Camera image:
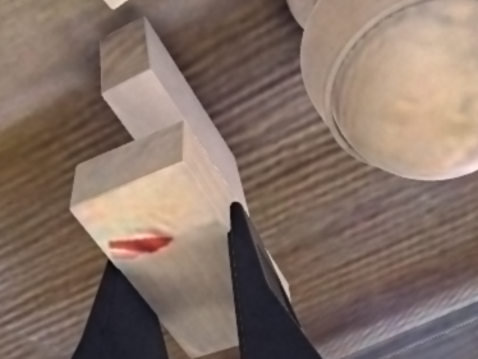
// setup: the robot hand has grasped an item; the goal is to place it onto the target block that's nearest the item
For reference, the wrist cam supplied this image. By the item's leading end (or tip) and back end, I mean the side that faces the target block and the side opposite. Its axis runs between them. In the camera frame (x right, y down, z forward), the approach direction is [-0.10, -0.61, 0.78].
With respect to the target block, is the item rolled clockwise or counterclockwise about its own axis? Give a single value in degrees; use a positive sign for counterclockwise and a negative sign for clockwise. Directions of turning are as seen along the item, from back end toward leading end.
-1
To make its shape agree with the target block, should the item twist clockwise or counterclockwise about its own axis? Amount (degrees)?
1 deg counterclockwise
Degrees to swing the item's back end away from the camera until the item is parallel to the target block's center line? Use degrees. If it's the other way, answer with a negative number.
-1
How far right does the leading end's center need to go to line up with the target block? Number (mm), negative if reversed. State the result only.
+0.7
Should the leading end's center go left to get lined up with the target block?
no
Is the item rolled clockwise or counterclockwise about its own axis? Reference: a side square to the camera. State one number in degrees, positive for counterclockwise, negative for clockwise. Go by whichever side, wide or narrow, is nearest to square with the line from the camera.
+27
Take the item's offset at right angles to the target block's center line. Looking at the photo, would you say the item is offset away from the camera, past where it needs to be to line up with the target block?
No
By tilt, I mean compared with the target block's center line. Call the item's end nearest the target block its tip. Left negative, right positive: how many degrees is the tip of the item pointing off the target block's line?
6°
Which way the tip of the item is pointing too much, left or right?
It points too much to the right.
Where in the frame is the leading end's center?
(187, 227)
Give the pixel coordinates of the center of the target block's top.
(181, 161)
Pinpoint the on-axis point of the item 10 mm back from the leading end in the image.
(187, 257)
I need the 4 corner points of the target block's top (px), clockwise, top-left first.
(99, 95), (152, 68), (251, 218), (205, 239)
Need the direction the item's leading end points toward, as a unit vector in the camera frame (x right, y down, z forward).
[0.00, -0.64, 0.77]
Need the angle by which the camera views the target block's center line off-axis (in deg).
39
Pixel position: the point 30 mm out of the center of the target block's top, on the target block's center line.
(192, 237)
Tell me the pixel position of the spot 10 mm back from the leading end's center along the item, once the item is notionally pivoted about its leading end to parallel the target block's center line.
(191, 256)
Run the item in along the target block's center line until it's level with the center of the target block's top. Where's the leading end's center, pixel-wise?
(178, 157)
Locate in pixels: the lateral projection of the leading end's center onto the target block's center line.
(191, 231)
